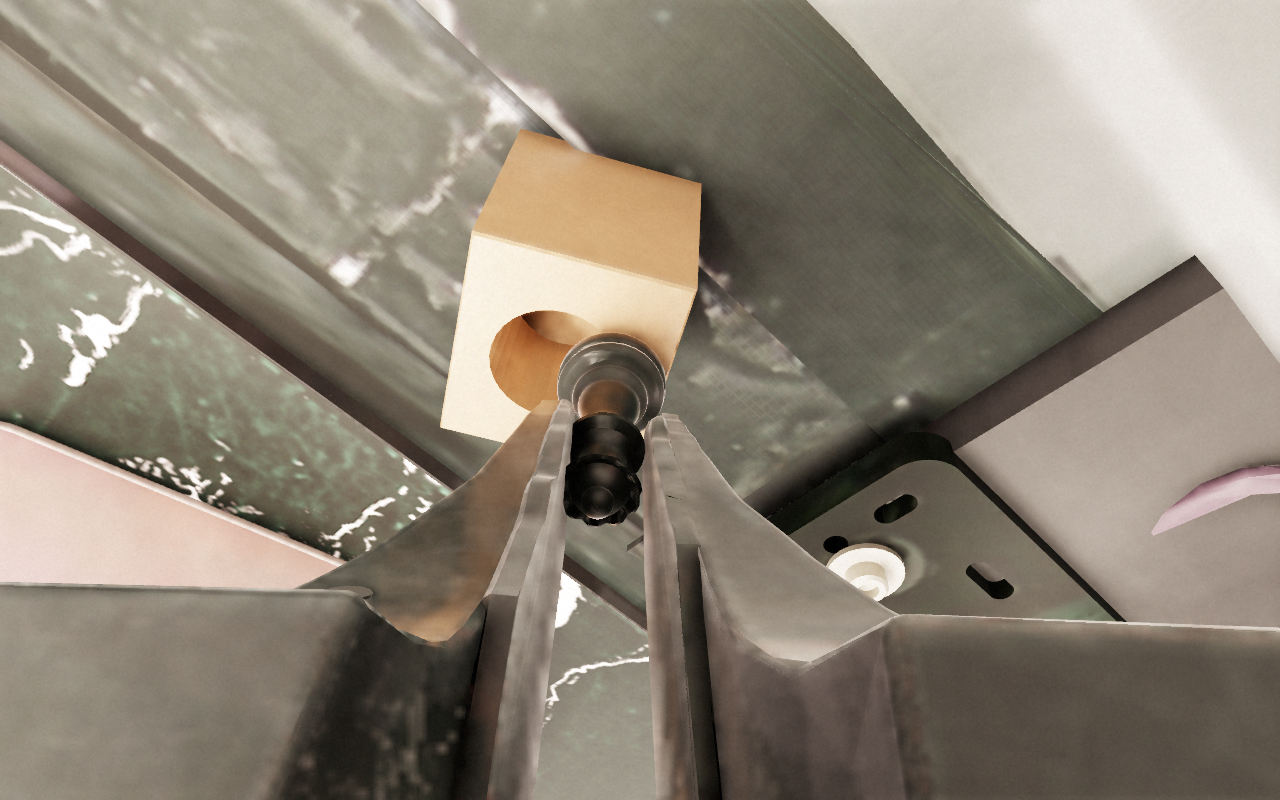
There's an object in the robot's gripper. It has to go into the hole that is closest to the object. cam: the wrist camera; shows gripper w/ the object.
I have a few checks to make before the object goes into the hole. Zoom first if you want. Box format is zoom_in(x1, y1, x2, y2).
zoom_in(370, 220, 790, 640)
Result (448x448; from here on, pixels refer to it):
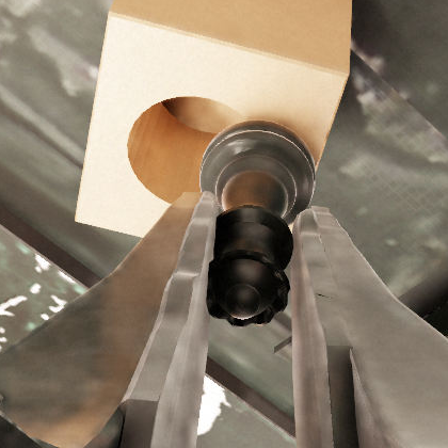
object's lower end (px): (258, 171)
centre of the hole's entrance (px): (195, 155)
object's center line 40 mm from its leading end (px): (242, 303)
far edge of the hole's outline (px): (185, 208)
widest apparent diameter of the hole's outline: 138 px
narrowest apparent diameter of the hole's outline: 112 px
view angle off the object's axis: 26°
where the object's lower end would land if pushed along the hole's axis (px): (259, 162)
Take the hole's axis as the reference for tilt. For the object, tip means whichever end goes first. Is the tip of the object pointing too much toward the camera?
No
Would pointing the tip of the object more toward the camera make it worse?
No
